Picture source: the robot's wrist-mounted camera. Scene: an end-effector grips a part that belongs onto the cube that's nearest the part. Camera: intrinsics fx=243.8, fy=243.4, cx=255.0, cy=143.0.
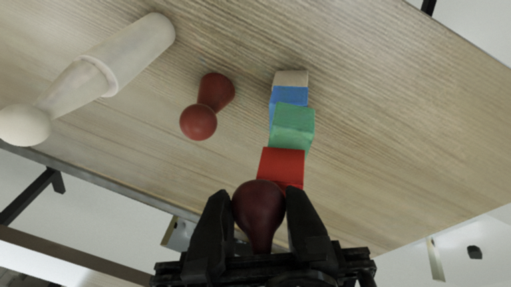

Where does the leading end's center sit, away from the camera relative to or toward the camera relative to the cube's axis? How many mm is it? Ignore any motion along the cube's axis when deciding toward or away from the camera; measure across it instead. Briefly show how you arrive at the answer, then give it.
Leading end at (257, 192), cube at (279, 195)
Gap along the axis ≈ 6.1 mm
Pushed straight on, it lands at (259, 185)
Its miss has a component of 6.3 px toward the camera
Scale that way ≈ 0.92 px/mm
Offset = 6.3 / 0.92 = 6.8 mm
=> toward, 6.8 mm
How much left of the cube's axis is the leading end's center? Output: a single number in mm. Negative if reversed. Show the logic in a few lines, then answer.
Leading end at (257, 192), cube at (279, 195)
Gap along the axis ≈ 6.1 mm
Pushed straight on, it lands at (259, 185)
Its miss has a component of 21.7 px left
Scale that way ≈ 1.55 px/mm
Offset = 21.7 / 1.55 = 14.0 mm
=> 14.0
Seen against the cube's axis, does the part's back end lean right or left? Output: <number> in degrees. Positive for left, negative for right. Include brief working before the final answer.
Leading end at (257, 192)
30 mm back along its center line: (260, 239)
If it were straight, that would be at (247, 238)
The difference has a component of 13.0 px right
At about 1.87 px/mm, that's 13.0 / 1.87 = 7.0 mm
Its back end leans asin(7.0 / 30) = 13° that way, so its leading end points left
=> -13
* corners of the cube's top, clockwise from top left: (255, 178), (303, 183), (301, 210), (259, 205)
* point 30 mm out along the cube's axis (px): (273, 238)
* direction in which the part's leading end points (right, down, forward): [-0.05, -0.69, 0.72]
